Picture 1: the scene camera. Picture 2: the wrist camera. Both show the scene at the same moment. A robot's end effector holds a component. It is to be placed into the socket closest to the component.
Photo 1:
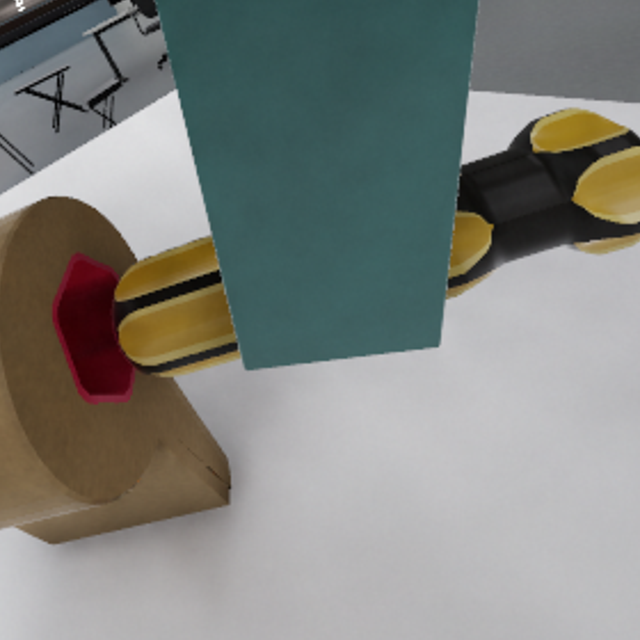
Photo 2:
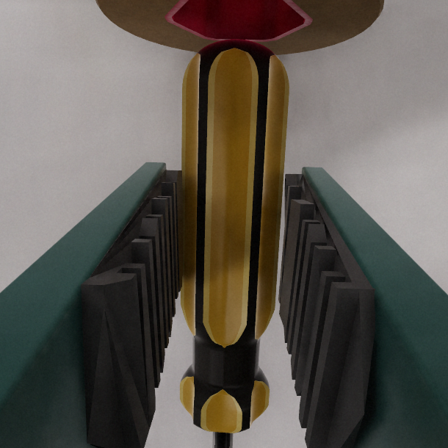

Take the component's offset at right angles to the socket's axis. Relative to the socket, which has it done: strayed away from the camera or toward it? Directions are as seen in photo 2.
away
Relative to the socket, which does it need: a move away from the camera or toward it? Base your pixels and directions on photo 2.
toward
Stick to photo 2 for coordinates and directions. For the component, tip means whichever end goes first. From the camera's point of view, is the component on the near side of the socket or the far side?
The far side.
